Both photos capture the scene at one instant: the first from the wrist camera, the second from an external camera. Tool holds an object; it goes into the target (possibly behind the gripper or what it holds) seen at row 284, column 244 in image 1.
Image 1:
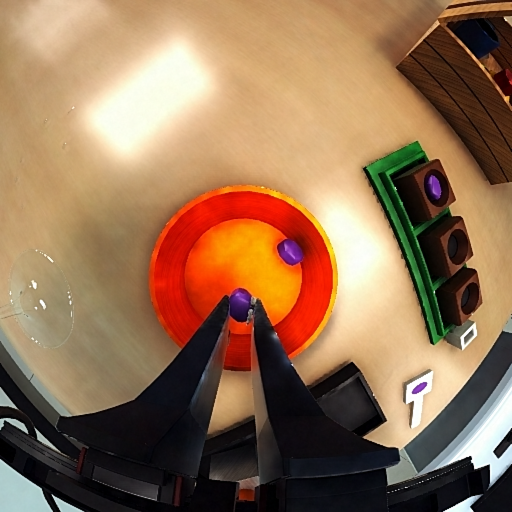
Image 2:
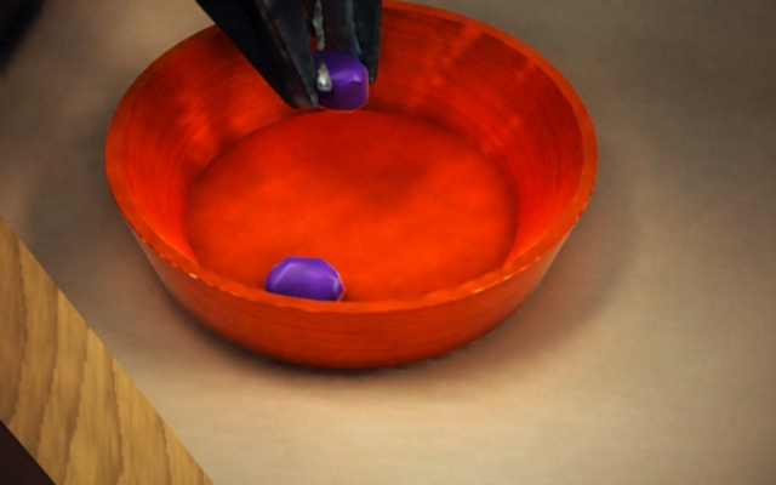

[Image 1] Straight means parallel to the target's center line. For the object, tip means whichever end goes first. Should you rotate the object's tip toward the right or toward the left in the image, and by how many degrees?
Toward the left, 5°

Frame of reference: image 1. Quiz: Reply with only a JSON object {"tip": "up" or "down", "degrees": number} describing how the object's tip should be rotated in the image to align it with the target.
{"tip": "down", "degrees": 8}

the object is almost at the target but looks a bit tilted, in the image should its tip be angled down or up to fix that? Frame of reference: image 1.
its tip should be angled down.

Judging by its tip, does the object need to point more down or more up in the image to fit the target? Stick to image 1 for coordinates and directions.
down

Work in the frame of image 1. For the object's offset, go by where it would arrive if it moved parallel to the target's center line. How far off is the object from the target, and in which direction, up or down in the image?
6.6 mm down

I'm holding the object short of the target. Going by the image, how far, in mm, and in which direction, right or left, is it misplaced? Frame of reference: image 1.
1.3 mm, left
